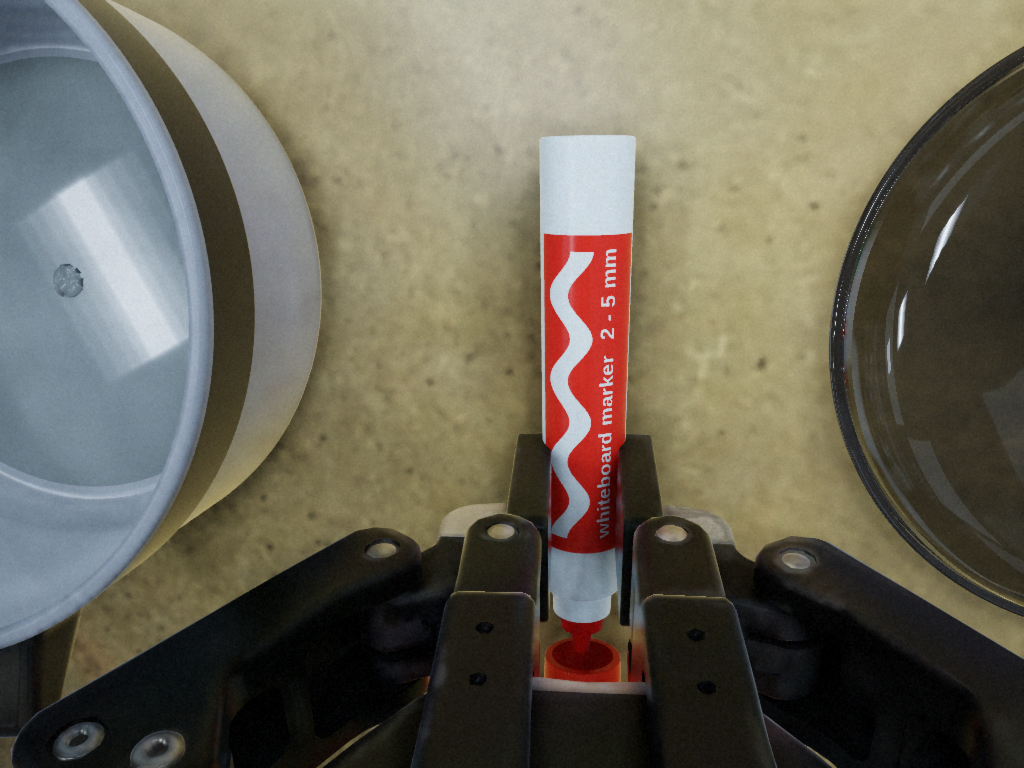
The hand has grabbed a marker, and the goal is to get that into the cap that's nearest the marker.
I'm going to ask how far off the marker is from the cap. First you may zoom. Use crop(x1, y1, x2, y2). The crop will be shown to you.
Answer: crop(460, 480, 660, 680)
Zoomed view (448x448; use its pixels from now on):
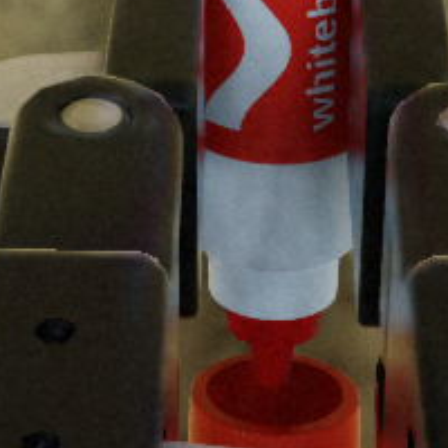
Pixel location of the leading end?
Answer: [271, 378]
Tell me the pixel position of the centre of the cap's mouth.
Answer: [274, 391]
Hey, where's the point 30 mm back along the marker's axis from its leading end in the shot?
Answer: [274, 95]
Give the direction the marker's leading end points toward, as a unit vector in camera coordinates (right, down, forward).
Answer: [0.01, 0.97, 0.25]
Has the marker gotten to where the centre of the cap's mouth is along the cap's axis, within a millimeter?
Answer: Yes
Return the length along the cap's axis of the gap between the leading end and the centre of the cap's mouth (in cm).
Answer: 0.05 cm
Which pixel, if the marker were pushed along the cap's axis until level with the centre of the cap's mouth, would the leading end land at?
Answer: [271, 382]
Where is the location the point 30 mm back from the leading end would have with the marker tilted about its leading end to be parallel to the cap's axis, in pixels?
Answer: [276, 86]
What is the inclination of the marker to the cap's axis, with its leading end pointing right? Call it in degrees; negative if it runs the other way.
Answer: 0
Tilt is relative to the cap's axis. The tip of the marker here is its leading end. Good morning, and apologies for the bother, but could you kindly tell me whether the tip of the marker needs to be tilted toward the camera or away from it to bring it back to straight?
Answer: Toward
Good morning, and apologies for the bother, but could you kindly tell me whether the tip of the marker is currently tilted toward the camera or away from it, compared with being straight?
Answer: Away
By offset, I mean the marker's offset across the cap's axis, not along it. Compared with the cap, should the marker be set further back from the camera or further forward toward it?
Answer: Further forward
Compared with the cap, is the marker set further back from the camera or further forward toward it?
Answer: Further back
